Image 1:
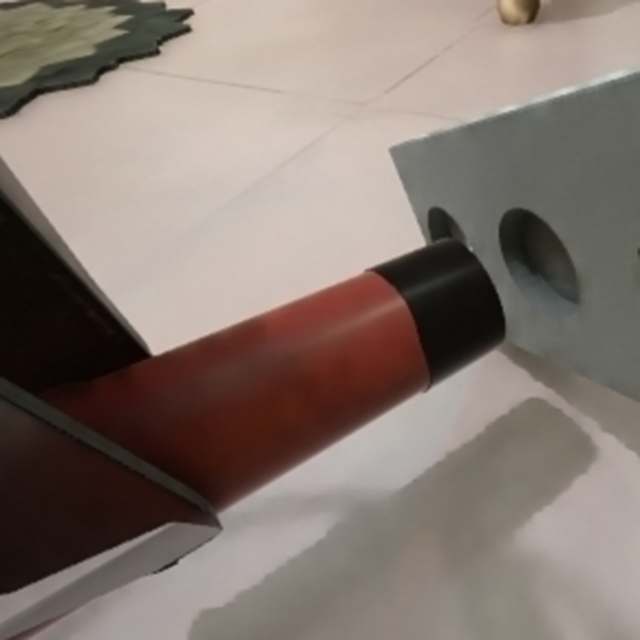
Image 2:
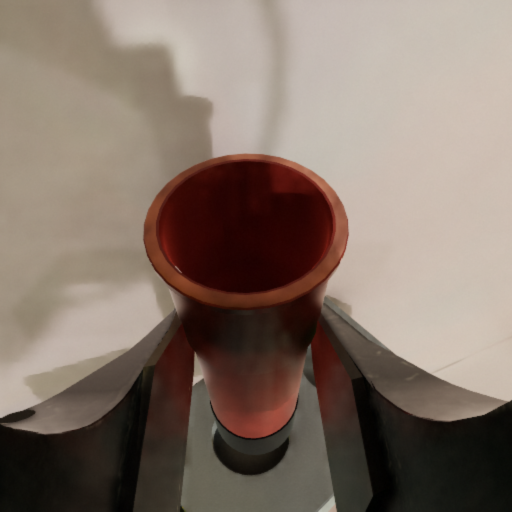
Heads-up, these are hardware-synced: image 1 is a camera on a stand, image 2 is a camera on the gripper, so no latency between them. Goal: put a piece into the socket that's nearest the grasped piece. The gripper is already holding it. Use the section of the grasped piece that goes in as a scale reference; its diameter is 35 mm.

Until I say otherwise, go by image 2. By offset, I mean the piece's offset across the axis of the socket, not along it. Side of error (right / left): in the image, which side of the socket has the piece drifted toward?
Right
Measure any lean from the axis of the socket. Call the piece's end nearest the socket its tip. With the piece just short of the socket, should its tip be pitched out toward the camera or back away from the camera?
Out toward the camera
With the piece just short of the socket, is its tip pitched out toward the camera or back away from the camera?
Back away from the camera
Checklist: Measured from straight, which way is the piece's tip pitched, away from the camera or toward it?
The tip is pitched 4° away from the camera.
